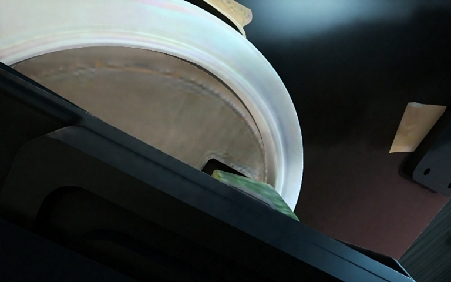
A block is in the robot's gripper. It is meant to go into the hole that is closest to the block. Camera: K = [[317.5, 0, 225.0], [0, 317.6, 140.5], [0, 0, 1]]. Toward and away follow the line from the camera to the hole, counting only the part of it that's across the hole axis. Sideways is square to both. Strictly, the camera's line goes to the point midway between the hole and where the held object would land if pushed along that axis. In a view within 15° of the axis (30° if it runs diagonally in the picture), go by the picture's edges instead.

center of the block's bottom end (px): (230, 204)
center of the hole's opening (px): (216, 199)
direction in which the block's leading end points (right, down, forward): [-0.25, -0.35, 0.90]
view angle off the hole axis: 42 degrees
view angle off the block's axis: 36 degrees
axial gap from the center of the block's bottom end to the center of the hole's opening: 15.5 mm
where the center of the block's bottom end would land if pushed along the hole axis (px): (218, 185)
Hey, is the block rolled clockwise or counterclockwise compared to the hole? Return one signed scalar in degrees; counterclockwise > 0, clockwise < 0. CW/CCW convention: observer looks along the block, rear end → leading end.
13
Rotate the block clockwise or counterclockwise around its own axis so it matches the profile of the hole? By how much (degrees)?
clockwise, 13 degrees
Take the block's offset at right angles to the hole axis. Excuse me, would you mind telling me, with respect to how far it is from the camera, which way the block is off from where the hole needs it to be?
Too near the camera
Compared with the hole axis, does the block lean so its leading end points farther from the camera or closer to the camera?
farther
